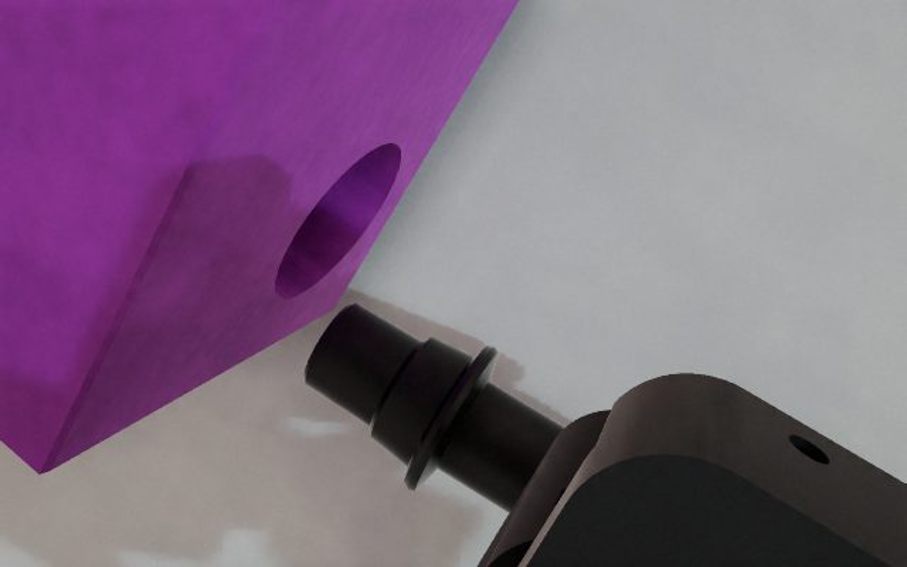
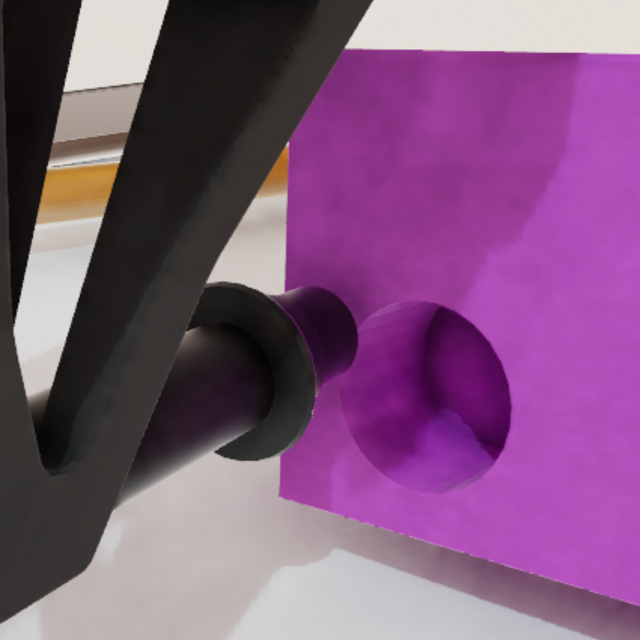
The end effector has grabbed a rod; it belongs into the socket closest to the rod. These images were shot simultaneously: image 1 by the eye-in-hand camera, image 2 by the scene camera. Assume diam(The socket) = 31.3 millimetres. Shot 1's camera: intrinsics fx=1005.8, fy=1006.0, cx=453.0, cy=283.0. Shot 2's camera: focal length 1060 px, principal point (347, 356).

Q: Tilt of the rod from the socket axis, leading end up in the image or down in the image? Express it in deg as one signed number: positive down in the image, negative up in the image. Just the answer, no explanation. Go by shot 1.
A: 7
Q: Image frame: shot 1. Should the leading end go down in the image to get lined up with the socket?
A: no
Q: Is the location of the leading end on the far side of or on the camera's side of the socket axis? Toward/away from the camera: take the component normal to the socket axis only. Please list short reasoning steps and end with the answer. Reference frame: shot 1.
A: Shot 1: leading end at (329, 342), socket at (340, 222)
Shot 2: leading end at (317, 332), socket at (421, 398)
Let g be the gap along the axis, d the offset away from shot 1's camera, and s the offset downward in shot 1
s ≈ 16.1 mm
In shot 1 it looks 10.0 mm out along the axis: 0.96 g + 0.28 d - 0.01 s = 10.0
In shot 2 it looks 10.7 mm out along the axis: 0.54 g + 0.73 d + 0.42 s = 10.7
Solving: g = 11.5 mm, d = -3.1 mm
=> camera's side
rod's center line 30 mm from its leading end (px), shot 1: (493, 443)
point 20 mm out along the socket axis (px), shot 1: (436, 296)
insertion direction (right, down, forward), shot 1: [-0.78, -0.60, 0.16]
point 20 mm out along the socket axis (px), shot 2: (351, 428)
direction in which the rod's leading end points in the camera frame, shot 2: [0.47, -0.26, 0.84]
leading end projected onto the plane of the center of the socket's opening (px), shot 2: (358, 320)
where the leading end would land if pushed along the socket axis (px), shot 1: (273, 297)
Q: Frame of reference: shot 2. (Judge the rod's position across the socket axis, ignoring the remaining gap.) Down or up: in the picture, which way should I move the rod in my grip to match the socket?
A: down
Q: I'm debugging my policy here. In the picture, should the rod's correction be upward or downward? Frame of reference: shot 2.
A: Downward
